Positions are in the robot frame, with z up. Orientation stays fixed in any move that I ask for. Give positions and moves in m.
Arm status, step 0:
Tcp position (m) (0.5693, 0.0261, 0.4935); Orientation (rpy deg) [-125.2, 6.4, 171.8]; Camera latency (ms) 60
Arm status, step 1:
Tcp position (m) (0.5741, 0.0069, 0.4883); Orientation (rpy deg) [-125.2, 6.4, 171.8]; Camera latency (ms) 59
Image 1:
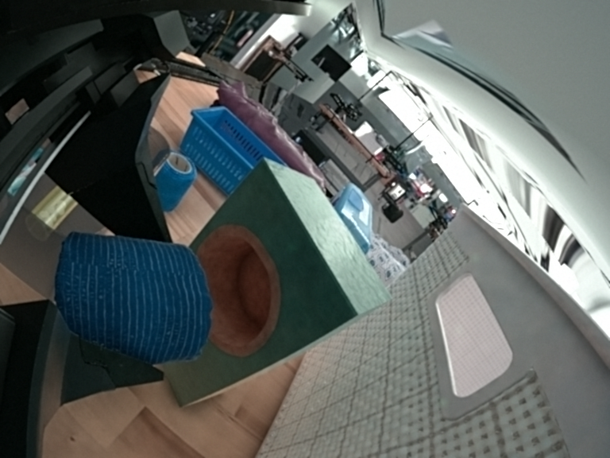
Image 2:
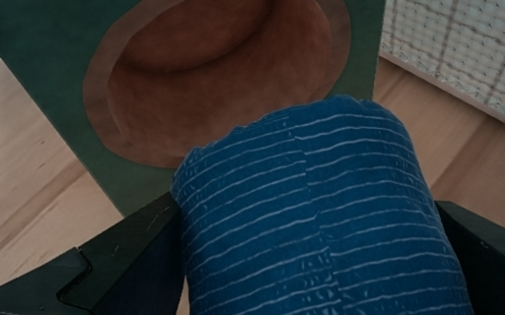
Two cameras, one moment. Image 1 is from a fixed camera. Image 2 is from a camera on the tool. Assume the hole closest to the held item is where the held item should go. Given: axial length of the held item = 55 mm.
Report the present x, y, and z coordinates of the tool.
(0.5741, 0.0069, 0.4883)

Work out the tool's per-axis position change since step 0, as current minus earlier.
(0.0048, -0.0192, -0.0052)
